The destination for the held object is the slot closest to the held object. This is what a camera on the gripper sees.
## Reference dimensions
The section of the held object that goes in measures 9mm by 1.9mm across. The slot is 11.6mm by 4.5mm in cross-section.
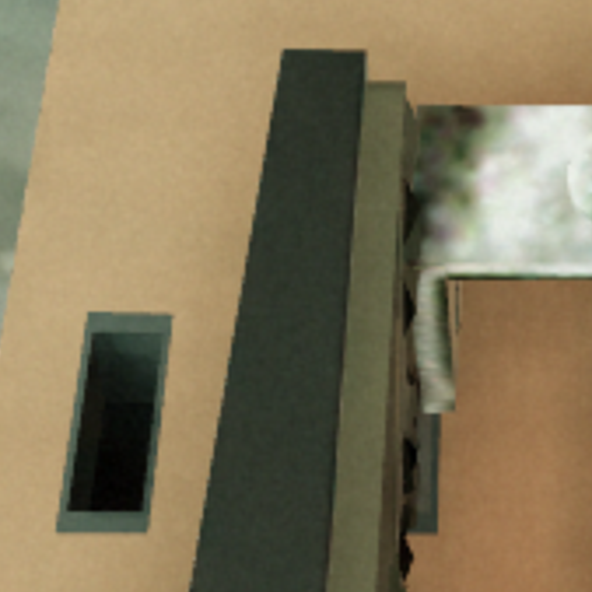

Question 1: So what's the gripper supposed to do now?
Tilt the held object's tail end 7° to the right, pivoting on its leading end. Move the held object 1.7 mm to the left. Then push it straight in.
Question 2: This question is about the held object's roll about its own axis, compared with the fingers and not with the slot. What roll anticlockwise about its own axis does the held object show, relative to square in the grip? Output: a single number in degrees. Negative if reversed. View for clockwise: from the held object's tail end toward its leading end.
0
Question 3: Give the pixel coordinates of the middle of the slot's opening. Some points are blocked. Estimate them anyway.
[398, 423]
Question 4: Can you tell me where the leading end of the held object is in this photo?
[443, 347]
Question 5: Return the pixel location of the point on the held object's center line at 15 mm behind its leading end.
[435, 241]
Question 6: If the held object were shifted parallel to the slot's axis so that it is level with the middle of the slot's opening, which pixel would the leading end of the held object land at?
[423, 425]
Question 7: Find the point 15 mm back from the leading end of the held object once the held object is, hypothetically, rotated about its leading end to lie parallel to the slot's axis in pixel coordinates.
[469, 245]
